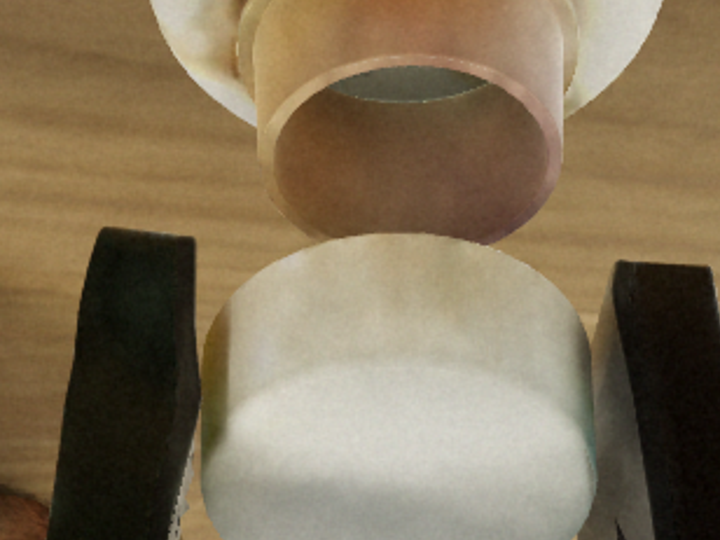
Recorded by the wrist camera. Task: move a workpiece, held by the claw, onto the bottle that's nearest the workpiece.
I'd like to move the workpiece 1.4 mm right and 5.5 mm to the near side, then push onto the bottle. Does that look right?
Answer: No. Tilt the workpiece's tail end 3° to the far side, pivoting on its leading end. Then make that move, and slide it straight on.
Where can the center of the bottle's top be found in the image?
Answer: [409, 165]
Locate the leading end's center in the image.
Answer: [395, 362]
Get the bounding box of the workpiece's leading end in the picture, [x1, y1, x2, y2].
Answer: [203, 227, 590, 481]
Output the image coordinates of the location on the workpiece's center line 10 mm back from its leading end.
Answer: [398, 477]
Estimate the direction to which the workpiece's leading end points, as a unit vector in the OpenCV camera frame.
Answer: [0.03, -0.69, 0.72]
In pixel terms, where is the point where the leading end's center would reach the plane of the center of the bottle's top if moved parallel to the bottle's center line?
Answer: [392, 215]
